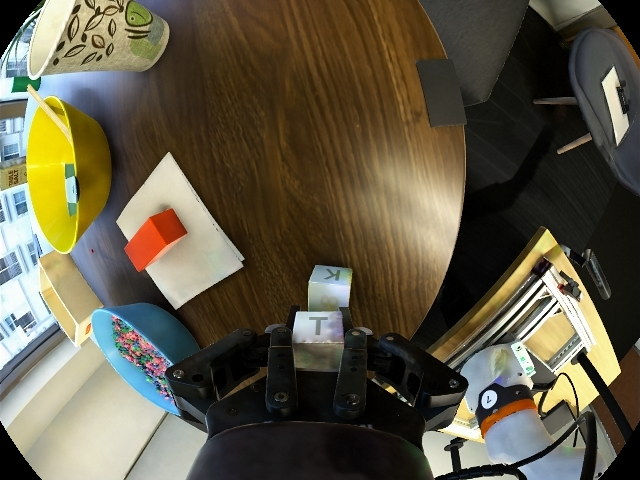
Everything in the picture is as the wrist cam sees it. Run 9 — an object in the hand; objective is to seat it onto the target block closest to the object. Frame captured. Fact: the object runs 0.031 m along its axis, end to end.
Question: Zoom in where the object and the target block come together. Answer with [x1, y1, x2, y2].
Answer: [270, 230, 390, 350]
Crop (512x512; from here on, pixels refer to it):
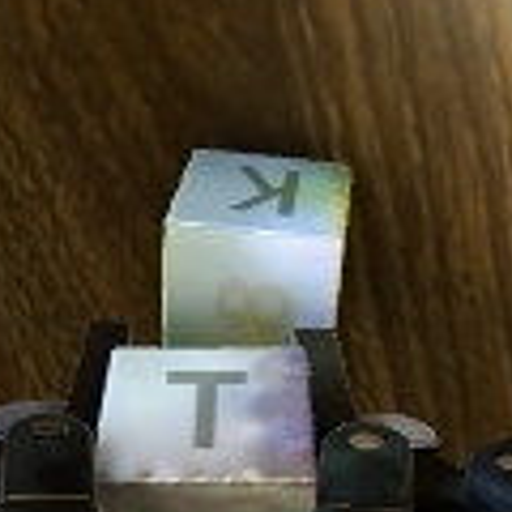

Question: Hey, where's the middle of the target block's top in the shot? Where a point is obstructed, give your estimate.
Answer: (248, 305)

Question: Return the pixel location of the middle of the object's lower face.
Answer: (210, 420)

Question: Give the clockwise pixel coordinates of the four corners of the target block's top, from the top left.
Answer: (162, 220), (344, 240), (328, 382), (161, 362)

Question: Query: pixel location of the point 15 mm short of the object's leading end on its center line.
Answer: (207, 483)

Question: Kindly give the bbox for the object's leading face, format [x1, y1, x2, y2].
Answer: [111, 343, 307, 488]

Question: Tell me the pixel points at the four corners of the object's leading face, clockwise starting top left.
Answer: (111, 343), (307, 344), (301, 488), (122, 486)

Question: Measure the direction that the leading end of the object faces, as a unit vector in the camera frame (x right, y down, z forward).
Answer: [0.03, -0.33, 0.95]

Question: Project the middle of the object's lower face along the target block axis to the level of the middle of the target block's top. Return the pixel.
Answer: (229, 347)

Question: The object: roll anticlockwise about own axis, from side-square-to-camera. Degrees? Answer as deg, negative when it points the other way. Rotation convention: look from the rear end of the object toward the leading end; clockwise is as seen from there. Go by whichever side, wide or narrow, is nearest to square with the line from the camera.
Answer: 3

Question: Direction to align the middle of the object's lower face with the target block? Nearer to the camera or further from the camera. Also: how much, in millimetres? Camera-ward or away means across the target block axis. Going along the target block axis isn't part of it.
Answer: 10 mm nearer

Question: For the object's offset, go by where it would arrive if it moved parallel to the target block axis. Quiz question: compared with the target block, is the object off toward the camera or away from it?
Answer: Away from it

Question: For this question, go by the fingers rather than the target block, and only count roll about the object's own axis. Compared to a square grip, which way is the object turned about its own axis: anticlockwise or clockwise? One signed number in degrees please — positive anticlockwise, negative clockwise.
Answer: 2

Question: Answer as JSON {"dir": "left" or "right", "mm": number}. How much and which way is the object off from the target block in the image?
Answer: {"dir": "left", "mm": 1}

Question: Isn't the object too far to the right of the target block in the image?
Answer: No

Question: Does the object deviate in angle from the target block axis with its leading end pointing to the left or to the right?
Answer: left

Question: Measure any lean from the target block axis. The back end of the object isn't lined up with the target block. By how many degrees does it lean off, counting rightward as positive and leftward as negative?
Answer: +8°
